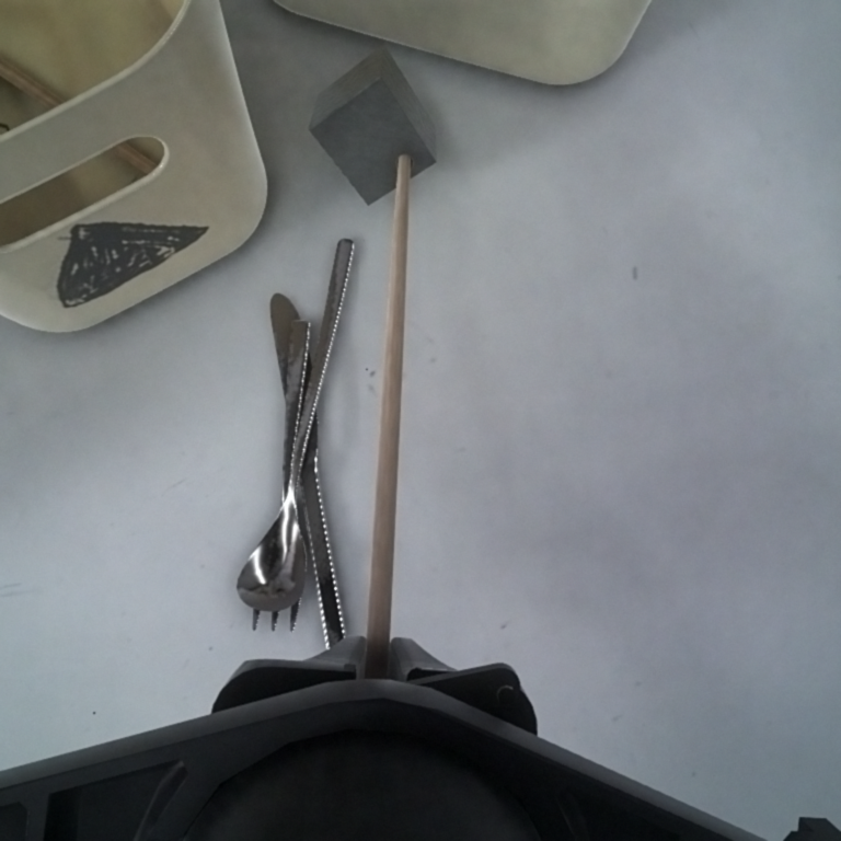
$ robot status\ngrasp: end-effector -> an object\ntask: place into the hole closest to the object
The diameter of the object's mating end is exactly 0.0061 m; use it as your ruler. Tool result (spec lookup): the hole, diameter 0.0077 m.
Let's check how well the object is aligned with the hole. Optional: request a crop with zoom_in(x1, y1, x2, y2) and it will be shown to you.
zoom_in(360, 110, 470, 220)
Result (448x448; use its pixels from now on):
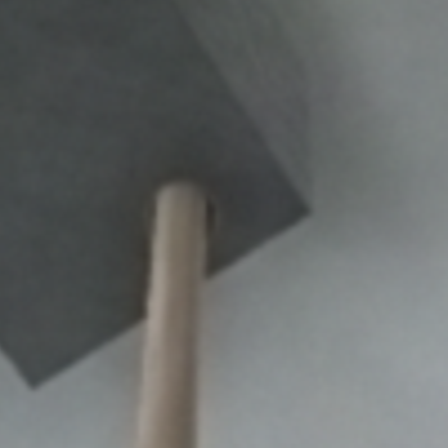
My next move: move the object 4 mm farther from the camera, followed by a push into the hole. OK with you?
Not yet. Tilt the object's tail end 13 degrees closer to the camera, pivoting on its leading end. Then make that move, and push it straight in.
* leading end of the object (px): (181, 199)
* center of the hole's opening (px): (182, 217)
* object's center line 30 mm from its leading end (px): (171, 384)
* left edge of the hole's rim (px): (149, 215)
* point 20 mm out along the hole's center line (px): (179, 301)
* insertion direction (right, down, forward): [0.00, -0.75, 0.66]
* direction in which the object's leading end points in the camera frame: [0.03, -0.88, 0.47]
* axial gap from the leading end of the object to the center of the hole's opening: 4 mm
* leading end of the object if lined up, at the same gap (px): (182, 232)
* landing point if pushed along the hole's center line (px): (182, 184)
